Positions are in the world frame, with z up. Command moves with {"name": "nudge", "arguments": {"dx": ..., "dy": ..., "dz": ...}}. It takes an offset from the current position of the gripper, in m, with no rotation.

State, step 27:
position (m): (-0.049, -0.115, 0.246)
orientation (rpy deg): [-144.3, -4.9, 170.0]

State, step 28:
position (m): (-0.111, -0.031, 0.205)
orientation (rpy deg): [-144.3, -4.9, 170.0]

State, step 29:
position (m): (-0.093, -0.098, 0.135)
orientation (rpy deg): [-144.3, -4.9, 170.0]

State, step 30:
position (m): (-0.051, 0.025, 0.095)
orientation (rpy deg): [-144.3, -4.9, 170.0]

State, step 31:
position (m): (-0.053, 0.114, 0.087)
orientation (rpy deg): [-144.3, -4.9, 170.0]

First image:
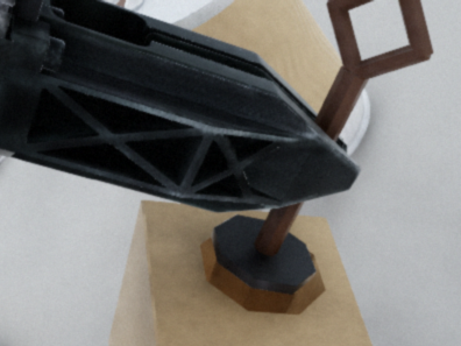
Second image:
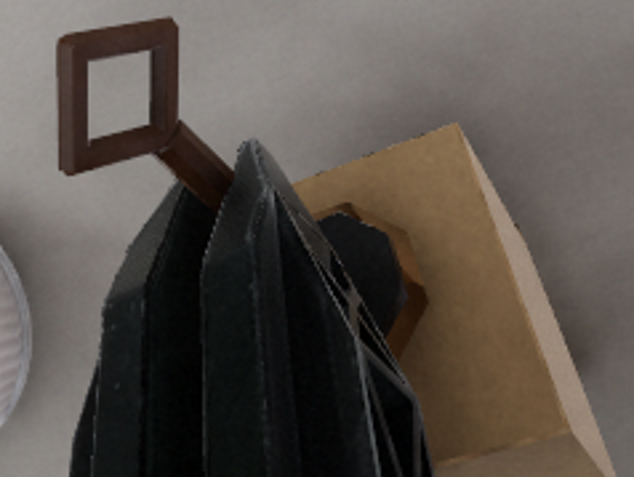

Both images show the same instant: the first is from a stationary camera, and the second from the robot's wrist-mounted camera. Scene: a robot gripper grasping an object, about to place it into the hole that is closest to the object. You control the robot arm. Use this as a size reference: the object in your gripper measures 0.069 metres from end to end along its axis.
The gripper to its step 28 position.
{"name": "nudge", "arguments": {"dx": -0.058, "dy": -0.145, "dz": 0.118}}
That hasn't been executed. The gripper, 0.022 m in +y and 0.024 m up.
{"name": "nudge", "arguments": {"dx": 0.000, "dy": 0.022, "dz": 0.024}}
